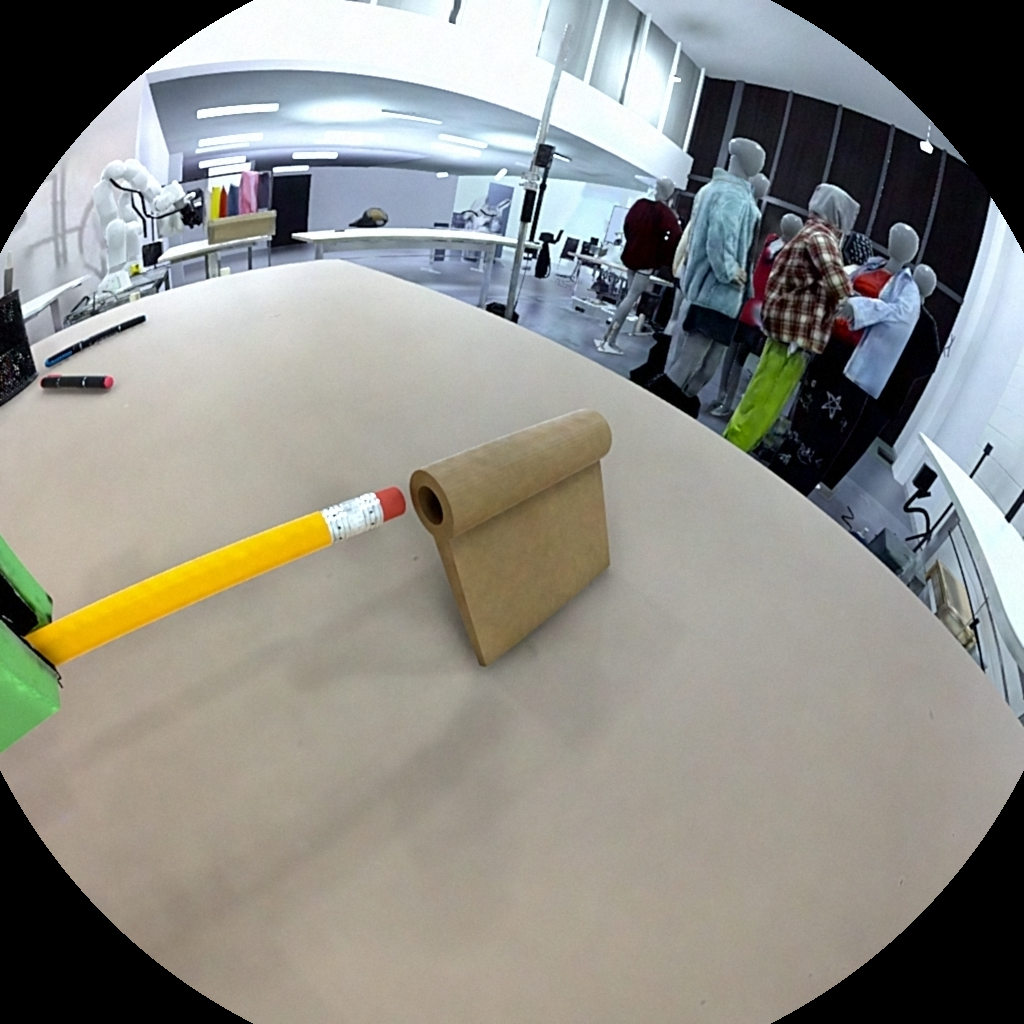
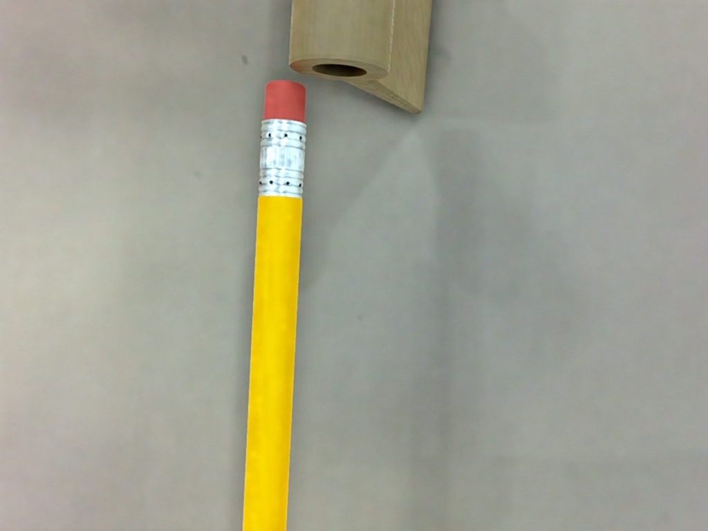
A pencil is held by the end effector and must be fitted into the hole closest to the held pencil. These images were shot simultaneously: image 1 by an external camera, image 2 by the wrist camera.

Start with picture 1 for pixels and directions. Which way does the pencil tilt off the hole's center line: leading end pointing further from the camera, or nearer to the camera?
further
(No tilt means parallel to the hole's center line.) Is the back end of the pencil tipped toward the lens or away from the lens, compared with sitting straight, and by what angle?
Toward the lens, 4°
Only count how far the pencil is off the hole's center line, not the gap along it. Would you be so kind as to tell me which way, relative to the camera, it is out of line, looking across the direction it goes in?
Away from the camera
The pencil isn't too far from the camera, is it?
Yes, it is.
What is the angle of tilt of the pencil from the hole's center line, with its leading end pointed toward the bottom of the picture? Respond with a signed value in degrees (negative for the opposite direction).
3
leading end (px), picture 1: (399, 500)
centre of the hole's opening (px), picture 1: (430, 505)
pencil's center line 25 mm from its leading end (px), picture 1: (294, 539)
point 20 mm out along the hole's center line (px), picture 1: (344, 546)
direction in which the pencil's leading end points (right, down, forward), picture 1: [0.68, -0.32, 0.66]
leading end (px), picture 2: (285, 85)
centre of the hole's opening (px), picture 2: (339, 70)
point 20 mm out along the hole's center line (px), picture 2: (330, 196)
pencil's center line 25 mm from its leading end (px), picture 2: (278, 237)
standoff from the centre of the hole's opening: 2 mm
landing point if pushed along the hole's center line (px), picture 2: (286, 69)
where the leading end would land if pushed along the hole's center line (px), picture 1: (408, 496)
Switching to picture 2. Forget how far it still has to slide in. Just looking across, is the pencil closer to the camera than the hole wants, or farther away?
farther away
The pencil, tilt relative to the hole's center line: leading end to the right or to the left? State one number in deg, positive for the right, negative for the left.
-1
